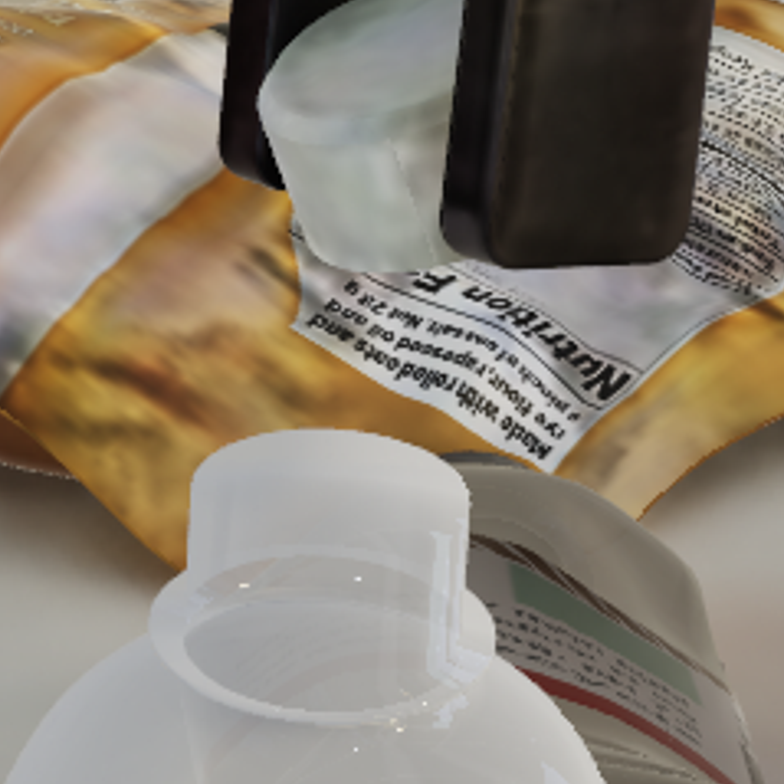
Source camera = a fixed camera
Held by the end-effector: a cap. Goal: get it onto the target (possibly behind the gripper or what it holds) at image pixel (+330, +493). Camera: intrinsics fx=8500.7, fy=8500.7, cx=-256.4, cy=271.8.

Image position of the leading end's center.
(457, 185)

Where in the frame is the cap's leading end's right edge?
(611, 143)

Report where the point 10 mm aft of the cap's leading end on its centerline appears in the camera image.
(420, 85)

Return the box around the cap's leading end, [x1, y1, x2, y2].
[305, 99, 610, 273]

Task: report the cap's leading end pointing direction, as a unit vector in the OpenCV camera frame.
[0.34, 0.84, 0.43]

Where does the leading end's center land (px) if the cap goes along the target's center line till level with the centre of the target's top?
(435, 490)

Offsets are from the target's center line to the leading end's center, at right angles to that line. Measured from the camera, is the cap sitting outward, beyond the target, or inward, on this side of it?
Outward

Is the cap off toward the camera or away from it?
away

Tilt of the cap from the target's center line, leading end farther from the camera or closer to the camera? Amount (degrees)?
farther, 2.8°

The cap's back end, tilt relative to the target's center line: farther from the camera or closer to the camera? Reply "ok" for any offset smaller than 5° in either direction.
ok
